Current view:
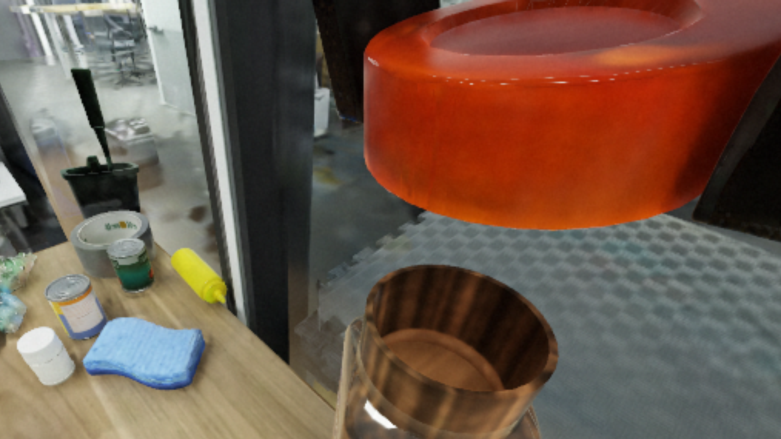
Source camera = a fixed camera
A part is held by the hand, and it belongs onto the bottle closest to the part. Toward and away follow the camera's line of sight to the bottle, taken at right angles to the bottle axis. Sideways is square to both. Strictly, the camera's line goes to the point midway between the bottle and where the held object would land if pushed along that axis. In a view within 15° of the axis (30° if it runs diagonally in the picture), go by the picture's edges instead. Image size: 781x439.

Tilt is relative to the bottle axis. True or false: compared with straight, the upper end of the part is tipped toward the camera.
True

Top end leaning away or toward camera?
toward

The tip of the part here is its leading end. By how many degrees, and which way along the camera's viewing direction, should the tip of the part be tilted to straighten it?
8° toward the camera

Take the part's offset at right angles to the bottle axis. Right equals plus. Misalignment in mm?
-1.5 mm

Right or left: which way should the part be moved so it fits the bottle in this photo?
right

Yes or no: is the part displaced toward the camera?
No

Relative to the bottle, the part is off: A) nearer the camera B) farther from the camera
B

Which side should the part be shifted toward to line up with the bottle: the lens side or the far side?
the lens side

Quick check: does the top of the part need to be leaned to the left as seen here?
No.

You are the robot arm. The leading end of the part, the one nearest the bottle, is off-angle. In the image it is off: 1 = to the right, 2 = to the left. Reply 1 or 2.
1

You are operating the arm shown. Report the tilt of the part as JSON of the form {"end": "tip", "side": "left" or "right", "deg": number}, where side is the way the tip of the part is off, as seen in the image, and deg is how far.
{"end": "tip", "side": "right", "deg": 6}
